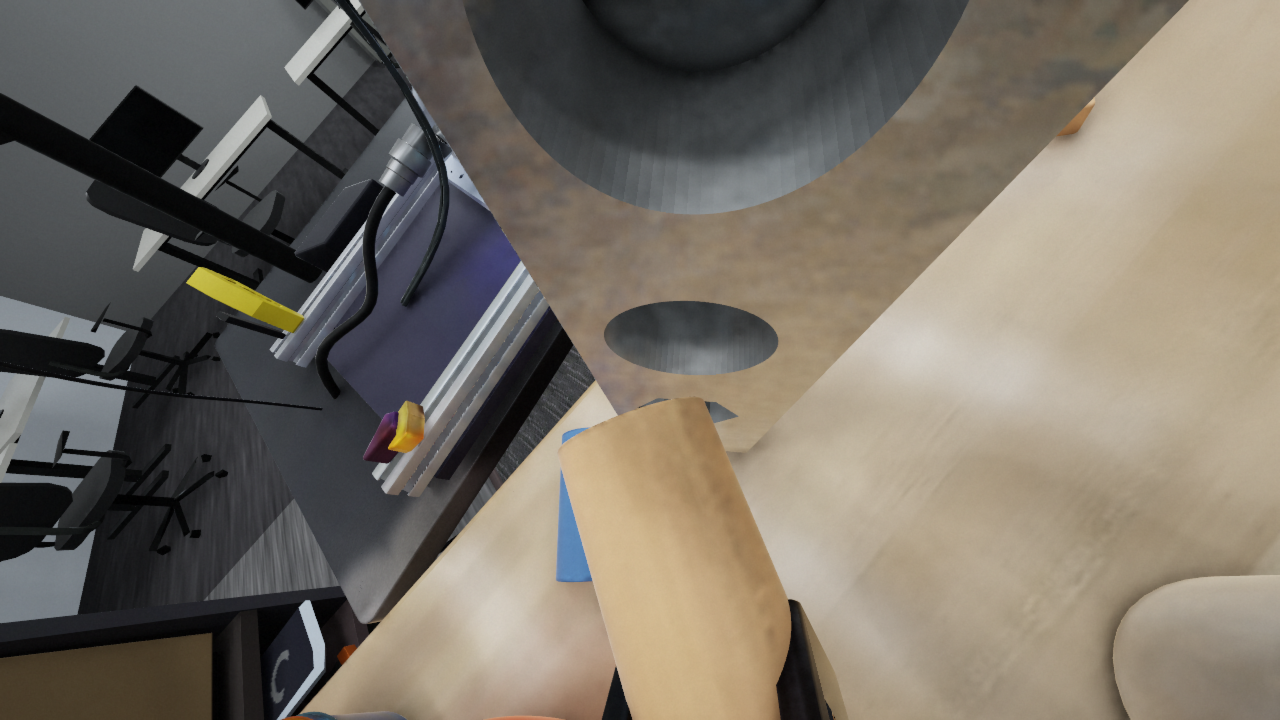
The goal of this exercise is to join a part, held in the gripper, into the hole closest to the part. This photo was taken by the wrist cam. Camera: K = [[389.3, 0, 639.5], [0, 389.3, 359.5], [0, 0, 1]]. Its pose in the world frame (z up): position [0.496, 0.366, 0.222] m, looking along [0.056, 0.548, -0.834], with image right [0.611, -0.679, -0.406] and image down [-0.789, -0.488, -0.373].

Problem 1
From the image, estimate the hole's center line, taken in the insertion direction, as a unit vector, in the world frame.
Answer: [0.81, 0.59, 0.00]
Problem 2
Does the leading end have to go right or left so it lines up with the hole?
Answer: right
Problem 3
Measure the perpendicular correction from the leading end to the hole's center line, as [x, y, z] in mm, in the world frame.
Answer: [9.5, -13.1, 8.1]
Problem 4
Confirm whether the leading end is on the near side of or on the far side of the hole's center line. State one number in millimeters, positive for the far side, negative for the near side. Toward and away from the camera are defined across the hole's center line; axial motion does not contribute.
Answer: 13.8
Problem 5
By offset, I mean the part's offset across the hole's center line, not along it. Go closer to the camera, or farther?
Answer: Closer.
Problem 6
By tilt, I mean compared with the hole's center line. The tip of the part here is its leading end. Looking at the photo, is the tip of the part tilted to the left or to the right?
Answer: To the left.
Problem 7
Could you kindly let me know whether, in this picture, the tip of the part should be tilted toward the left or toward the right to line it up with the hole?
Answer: The tip should be tilted toward the right.
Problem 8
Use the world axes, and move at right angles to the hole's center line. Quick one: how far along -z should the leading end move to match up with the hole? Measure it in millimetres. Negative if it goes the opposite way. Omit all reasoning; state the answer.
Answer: -8.1
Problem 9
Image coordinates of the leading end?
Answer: [631, 426]
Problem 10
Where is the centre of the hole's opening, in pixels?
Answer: [688, 345]
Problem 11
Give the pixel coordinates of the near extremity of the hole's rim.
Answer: [698, 301]
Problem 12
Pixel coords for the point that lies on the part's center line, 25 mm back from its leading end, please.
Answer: [668, 530]
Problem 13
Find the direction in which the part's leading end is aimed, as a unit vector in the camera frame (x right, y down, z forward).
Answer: [-0.34, -0.89, 0.32]
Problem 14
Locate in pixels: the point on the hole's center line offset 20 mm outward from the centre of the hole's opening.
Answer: [683, 432]
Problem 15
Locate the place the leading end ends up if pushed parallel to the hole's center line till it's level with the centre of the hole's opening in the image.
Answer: [638, 362]
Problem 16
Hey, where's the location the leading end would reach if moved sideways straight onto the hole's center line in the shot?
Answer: [684, 418]
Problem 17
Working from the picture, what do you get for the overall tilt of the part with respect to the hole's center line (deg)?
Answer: 25
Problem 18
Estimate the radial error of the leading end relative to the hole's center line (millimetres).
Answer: 18.1
